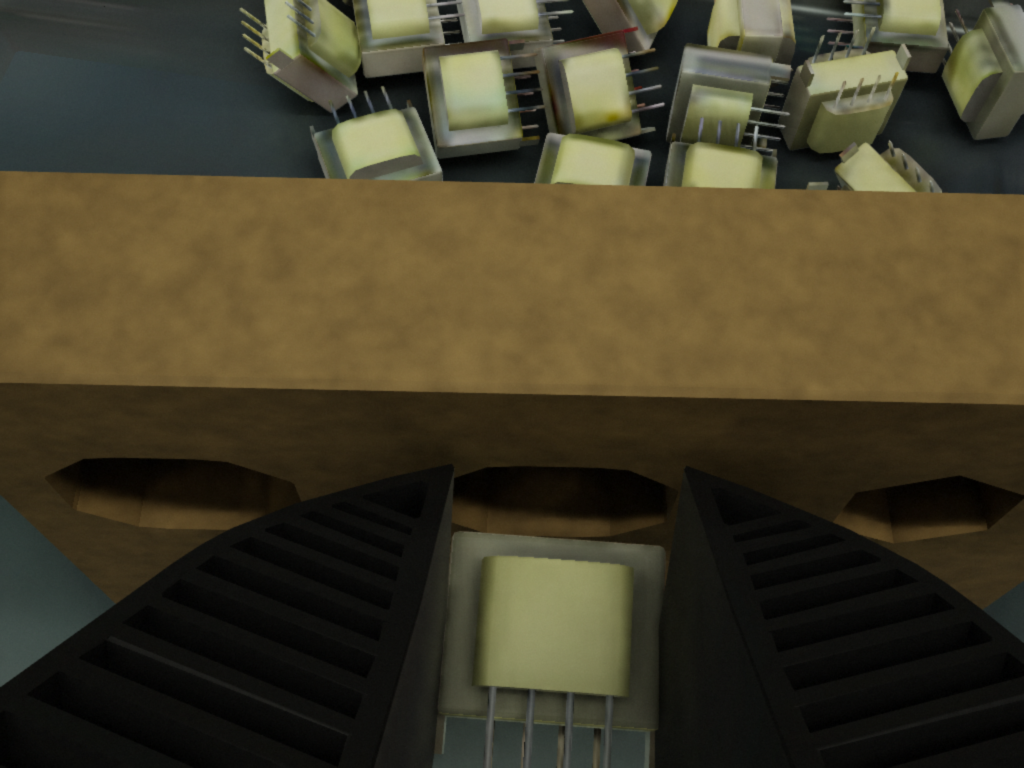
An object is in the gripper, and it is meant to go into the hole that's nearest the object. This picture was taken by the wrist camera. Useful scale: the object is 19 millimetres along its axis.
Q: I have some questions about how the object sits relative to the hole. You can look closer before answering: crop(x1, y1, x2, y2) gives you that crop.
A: crop(240, 268, 740, 768)
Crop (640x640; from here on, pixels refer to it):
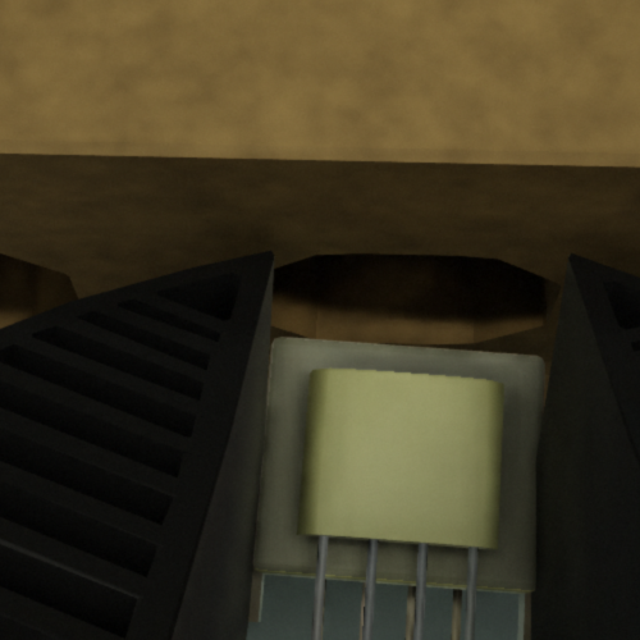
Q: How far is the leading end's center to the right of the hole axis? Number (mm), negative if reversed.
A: 0.4
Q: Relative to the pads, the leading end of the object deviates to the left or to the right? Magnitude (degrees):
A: 1° right
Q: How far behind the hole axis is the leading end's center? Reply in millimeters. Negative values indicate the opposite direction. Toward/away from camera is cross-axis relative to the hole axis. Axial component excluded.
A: 0.2
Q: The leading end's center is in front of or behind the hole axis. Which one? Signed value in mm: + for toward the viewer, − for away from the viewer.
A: -0.2
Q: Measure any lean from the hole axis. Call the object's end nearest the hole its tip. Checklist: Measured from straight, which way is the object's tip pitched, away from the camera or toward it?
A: The tip is pitched 9° toward the camera.
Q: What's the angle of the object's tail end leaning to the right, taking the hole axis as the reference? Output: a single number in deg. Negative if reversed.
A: -4
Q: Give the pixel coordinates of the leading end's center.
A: x=406, y=353
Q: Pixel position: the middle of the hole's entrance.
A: x=400, y=302
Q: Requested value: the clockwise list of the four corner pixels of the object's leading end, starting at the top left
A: x=271, y=334, x=546, y=354, x=533, y=370, x=275, y=351
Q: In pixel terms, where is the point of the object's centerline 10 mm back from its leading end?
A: x=397, y=508
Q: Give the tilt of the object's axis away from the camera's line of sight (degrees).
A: 80
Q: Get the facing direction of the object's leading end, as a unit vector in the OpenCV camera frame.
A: [0.07, -0.95, 0.30]
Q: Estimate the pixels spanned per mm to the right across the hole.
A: 14.9
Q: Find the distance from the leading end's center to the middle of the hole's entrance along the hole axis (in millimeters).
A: 3.5
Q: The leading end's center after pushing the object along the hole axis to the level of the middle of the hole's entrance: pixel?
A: x=406, y=303
